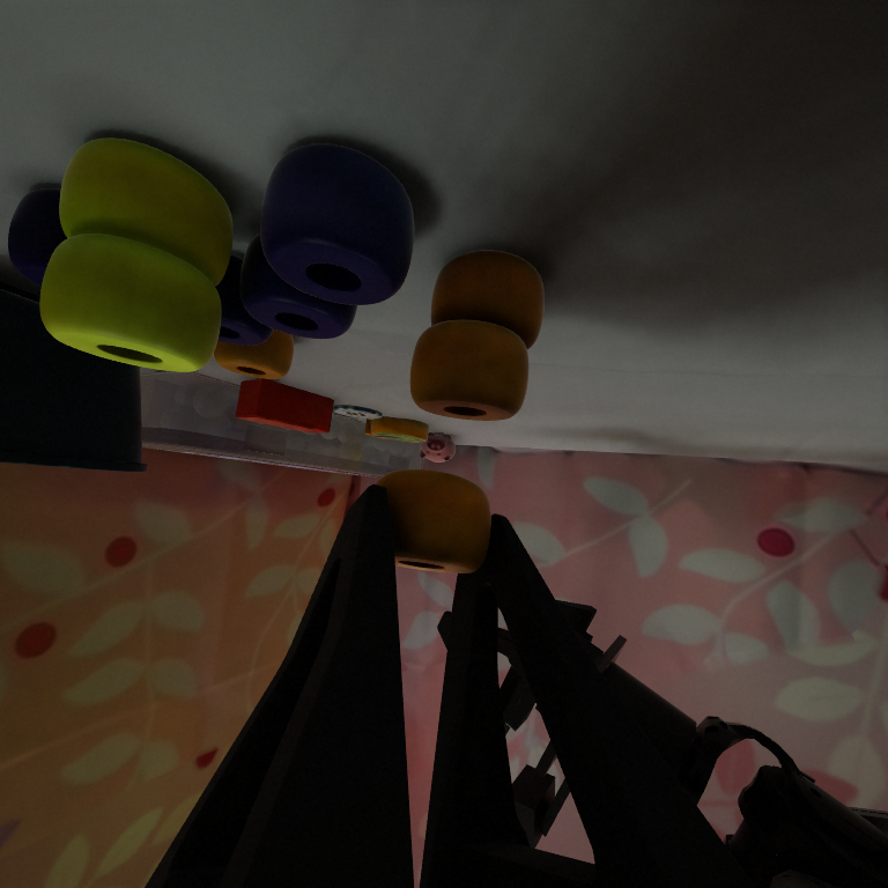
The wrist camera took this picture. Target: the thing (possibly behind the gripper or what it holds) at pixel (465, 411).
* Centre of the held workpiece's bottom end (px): (433, 485)
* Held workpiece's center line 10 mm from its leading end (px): (427, 527)
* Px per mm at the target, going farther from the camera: 0.8
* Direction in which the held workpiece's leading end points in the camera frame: [0.13, -0.92, 0.38]
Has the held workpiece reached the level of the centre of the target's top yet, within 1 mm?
No
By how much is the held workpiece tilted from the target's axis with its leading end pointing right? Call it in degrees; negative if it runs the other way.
1
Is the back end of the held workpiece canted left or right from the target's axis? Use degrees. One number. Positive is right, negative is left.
-1
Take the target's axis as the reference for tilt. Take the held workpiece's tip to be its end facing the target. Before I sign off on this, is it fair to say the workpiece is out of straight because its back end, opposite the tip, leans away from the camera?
No
